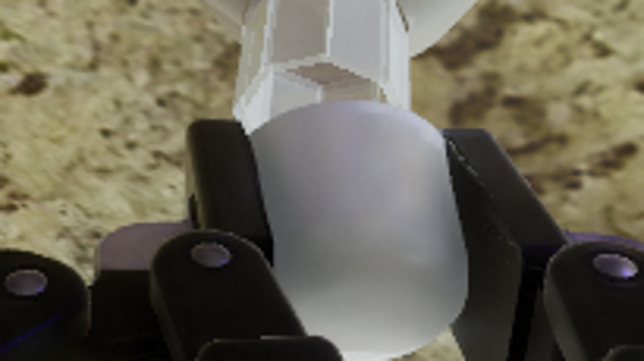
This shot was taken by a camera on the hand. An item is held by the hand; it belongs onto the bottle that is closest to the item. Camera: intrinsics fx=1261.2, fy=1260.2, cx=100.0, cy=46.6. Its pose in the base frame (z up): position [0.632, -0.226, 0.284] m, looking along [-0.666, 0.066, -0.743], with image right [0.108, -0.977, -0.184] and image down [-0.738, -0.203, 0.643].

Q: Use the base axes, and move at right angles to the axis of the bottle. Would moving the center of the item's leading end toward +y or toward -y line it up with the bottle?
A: +y
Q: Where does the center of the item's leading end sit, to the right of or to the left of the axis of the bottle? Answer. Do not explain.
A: right
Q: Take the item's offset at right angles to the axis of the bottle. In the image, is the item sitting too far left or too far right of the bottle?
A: Right
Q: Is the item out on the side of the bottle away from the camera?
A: Yes
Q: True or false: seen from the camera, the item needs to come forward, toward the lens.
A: True
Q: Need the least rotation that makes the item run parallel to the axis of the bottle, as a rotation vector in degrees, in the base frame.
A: [-10, 5, 0]
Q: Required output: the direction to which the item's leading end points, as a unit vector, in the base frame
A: [0.08, 0.18, -0.98]
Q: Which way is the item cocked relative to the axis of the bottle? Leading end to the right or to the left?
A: left
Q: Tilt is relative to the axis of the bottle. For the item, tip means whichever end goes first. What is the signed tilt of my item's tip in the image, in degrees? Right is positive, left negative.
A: -9.3°
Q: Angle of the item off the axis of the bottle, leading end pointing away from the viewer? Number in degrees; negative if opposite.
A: -6.4
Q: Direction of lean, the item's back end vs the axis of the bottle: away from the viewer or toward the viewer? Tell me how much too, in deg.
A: 6.4° away
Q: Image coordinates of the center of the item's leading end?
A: x=338, y=168
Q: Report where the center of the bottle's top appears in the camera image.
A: x=319, y=119
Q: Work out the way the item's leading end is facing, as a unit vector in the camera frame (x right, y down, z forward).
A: [0.01, -0.73, 0.69]
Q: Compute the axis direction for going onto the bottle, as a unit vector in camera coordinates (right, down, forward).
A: [0.18, -0.64, 0.74]
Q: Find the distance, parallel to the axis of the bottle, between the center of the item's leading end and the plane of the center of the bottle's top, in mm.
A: 4.8 mm
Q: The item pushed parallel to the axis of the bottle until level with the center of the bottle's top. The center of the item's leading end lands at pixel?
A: x=339, y=142
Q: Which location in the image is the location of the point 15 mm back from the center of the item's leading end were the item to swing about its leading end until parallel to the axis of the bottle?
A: x=332, y=254
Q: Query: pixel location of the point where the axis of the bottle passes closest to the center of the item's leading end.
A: x=317, y=145
